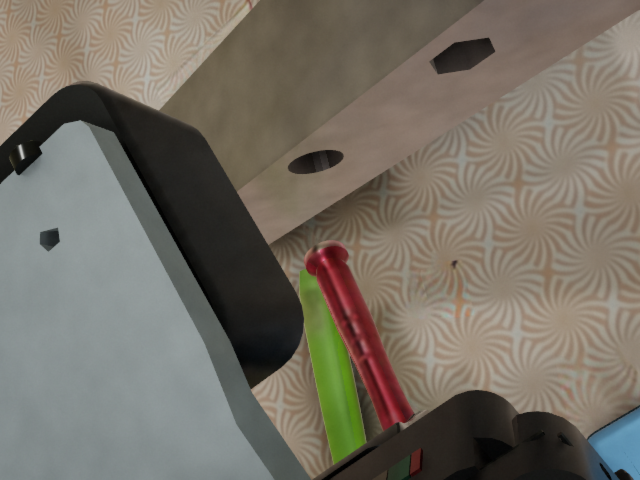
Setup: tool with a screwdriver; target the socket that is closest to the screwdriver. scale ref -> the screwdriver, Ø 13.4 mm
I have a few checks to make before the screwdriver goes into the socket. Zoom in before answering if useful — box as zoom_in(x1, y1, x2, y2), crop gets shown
zoom_in(110, 60, 440, 390)
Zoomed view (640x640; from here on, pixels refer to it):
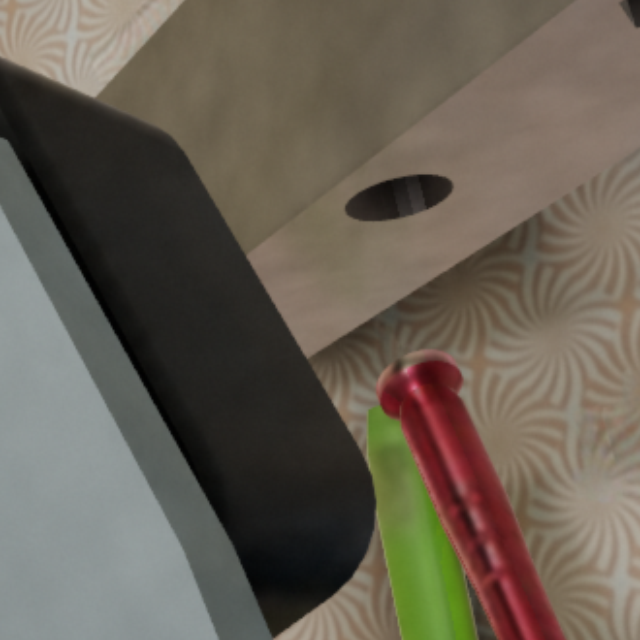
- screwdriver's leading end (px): (414, 375)
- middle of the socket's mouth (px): (399, 198)
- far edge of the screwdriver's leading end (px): (424, 400)
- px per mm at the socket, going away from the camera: 2.2
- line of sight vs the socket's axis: 69°
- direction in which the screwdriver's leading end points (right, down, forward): [-0.31, -0.70, 0.65]
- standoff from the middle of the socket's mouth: 30 mm
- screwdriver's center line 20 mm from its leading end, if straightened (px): (444, 499)

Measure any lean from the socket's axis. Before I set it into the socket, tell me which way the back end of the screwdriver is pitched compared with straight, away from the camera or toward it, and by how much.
Toward the camera by 25°

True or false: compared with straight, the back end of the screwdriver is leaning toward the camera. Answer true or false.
true

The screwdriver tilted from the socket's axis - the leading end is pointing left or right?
left

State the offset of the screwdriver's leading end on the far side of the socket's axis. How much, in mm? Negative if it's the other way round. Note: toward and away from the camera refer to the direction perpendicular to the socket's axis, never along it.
-2

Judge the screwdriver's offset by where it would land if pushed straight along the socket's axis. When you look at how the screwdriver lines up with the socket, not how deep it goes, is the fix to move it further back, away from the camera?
Yes

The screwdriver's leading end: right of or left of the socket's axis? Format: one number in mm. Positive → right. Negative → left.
-4

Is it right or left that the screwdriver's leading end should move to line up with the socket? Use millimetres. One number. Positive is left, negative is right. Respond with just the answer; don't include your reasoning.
-4
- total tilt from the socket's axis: 27°
